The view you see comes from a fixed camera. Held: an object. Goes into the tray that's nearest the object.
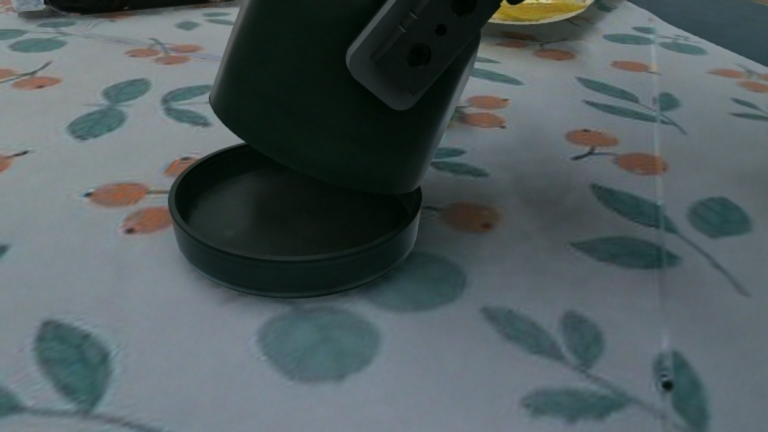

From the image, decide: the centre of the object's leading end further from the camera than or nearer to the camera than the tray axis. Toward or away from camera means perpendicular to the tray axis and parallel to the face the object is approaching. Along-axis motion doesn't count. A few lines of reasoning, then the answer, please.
Bottom at (321, 133), tray at (298, 187)
Gap along the axis ≈ 14.9 mm
Pushed straight in, it lands at (321, 171)
Its miss has a component of 15.5 px further from the camera
Scale that way ≈ 1.37 px/mm
Offset = 15.5 / 1.37 = 11.3 mm
=> Further
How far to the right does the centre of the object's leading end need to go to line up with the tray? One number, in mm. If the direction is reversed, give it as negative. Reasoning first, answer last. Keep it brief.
Bottom at (321, 133), tray at (298, 187)
Gap along the axis ≈ 14.9 mm
Pushed straight in, it lands at (321, 171)
Its miss has a component of 23.2 px to the right
Scale that way ≈ 2.91 px/mm
Offset = 23.2 / 2.91 = 8.0 mm
=> -8.0
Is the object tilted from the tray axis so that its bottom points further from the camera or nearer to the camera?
Nearer
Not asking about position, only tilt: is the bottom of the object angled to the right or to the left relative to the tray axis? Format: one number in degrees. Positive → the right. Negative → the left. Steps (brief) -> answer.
Bottom at (321, 133)
30 mm back along its center line: (354, 51)
If it were straight, that would be at (320, 45)
The difference has a component of 33.6 px to the right
At about 3.14 px/mm, that's 33.6 / 3.14 = 10.7 mm
Its back end leans asin(10.7 / 30) = 21° that way, so its bottom points to the left
=> -21
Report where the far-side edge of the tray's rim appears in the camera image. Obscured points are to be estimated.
(299, 138)
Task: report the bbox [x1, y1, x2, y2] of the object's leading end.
[209, 81, 423, 194]
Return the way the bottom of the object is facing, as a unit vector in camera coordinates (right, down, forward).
[-0.40, 0.82, 0.41]
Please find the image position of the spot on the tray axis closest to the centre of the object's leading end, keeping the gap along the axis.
(297, 147)
